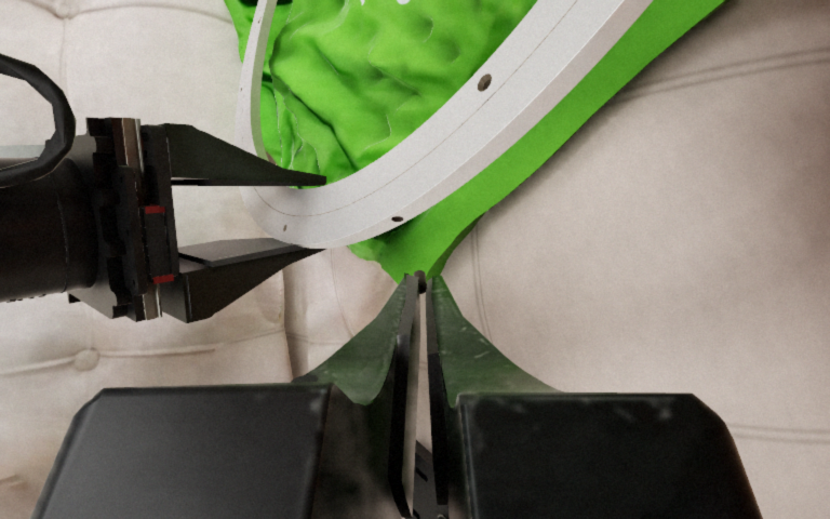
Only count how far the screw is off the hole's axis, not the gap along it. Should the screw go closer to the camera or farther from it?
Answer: Farther

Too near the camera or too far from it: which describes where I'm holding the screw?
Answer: Too near the camera.

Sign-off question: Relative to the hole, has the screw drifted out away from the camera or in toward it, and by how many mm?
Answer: In toward the camera, 4 mm

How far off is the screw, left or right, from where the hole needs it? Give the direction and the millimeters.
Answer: 8 mm right

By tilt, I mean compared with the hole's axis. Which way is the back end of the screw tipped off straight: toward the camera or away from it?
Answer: The back end is tipped toward the camera.

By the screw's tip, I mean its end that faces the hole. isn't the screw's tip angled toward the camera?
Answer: no

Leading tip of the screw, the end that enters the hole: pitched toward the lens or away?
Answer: Away
